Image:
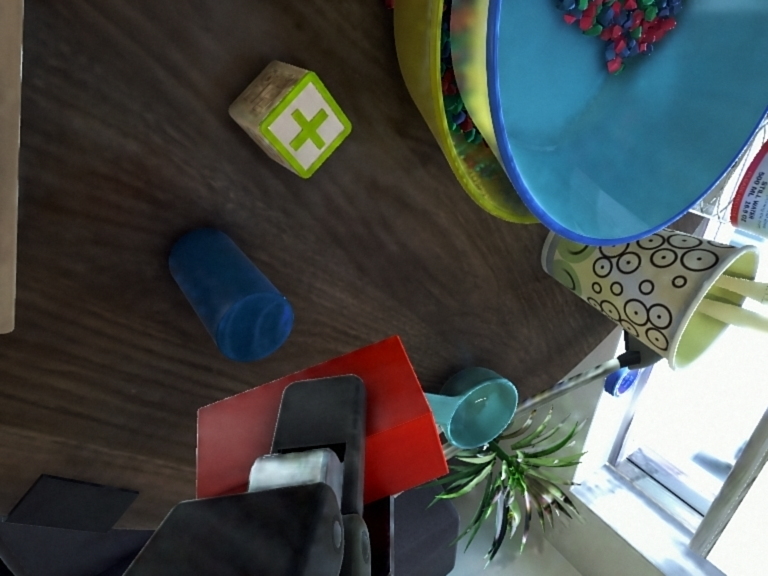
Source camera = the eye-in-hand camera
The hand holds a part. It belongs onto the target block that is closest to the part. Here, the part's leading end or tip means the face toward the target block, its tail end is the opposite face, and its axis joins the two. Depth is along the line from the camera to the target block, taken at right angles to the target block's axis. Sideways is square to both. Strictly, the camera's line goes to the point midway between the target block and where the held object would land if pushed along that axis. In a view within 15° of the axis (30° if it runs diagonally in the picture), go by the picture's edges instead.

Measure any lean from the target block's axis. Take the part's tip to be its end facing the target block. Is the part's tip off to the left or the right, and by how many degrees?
The right, 19°

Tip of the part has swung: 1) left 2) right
2
